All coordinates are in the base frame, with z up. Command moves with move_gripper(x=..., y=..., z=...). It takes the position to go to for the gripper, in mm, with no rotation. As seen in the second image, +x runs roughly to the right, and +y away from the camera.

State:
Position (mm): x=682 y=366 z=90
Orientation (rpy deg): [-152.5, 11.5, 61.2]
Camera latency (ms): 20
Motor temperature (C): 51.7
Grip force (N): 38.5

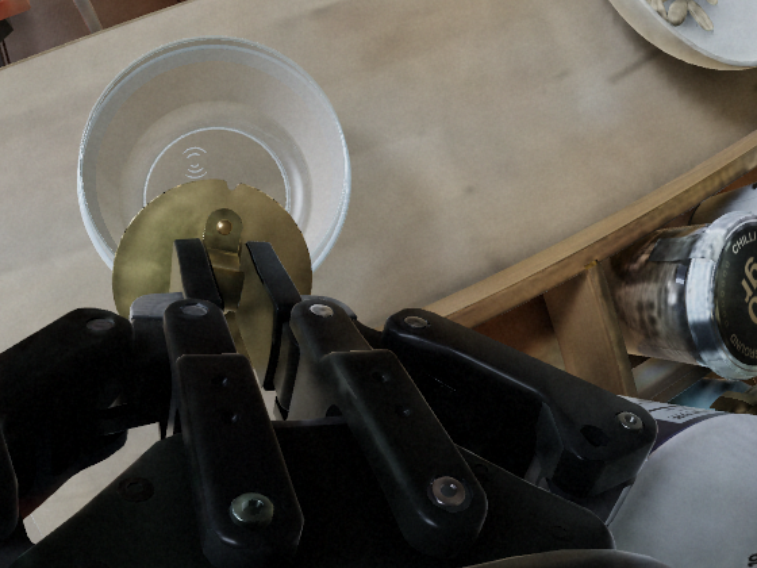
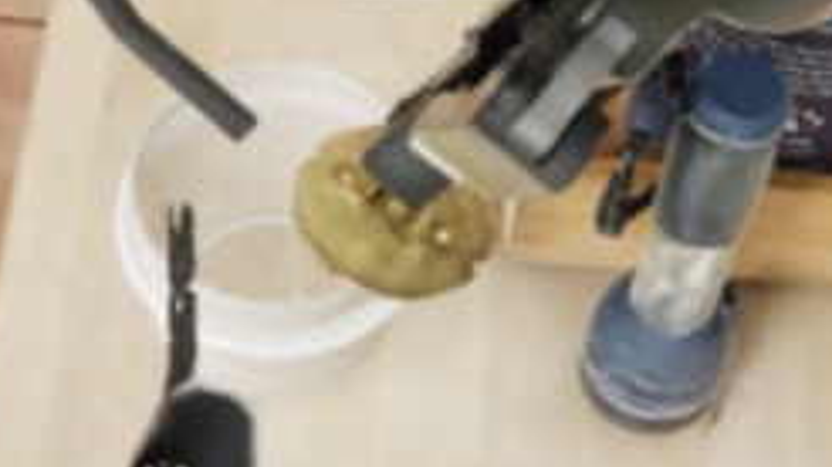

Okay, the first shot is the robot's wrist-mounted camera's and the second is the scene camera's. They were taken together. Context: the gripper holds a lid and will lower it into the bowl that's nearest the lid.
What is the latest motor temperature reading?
51.7 C
